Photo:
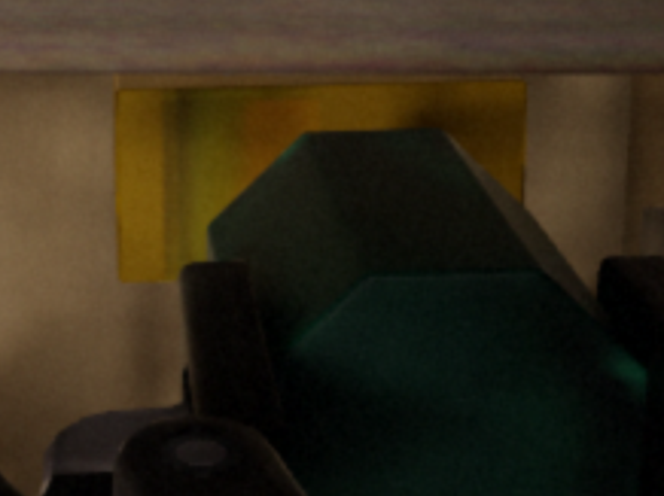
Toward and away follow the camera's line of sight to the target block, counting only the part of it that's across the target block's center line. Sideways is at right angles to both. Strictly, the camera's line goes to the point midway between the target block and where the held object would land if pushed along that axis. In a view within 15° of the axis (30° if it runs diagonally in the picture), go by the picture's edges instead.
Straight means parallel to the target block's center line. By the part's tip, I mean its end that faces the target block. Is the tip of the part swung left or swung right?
It's swung right.
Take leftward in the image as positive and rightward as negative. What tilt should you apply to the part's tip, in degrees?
2°
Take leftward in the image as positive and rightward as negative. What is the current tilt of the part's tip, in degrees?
-2°
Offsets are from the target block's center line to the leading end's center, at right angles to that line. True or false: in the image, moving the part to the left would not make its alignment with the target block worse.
False
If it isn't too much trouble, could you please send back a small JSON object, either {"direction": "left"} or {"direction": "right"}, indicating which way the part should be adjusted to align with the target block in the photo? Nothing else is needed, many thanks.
{"direction": "right"}
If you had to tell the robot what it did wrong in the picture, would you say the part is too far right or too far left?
I'd say it's too far left.
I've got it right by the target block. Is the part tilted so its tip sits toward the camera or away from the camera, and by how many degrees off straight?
Tip toward the camera, 4°
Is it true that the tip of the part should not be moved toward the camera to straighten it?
Yes
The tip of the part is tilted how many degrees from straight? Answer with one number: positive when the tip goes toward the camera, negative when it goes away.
+4°
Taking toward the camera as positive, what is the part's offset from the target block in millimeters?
2.1 mm
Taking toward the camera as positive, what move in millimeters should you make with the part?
-2.1 mm
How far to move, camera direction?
2.1 mm away from the camera.
